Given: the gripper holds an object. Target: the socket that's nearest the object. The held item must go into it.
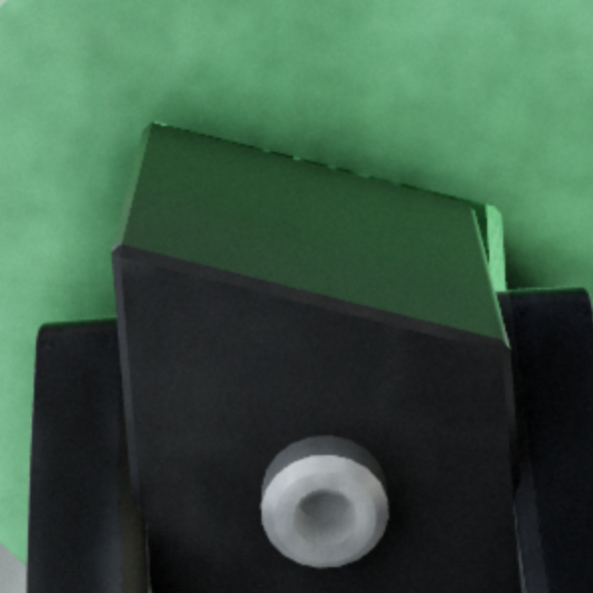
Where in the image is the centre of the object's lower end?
(325, 304)
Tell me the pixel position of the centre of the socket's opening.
(340, 316)
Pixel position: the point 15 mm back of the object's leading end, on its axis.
(328, 394)
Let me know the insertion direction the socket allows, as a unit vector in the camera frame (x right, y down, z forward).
[-0.01, -0.40, 0.92]
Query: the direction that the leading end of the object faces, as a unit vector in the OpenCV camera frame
[-0.01, -0.30, 0.95]
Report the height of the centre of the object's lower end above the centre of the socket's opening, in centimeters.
0.26
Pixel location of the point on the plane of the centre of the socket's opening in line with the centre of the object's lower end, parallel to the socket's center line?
(325, 288)
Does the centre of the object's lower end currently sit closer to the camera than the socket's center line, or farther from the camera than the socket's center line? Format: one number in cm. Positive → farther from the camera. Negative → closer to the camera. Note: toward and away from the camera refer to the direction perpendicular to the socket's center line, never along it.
-0.26
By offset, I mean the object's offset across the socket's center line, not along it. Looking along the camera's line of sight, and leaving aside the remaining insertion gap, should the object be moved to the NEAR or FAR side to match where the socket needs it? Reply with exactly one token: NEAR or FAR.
FAR
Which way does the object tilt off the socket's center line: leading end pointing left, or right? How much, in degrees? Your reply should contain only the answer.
0°
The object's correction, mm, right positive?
1.1 mm
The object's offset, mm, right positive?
-1.1 mm
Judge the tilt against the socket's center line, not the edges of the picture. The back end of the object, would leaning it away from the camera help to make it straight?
Yes
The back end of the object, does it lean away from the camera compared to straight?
No
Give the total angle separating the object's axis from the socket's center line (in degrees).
6
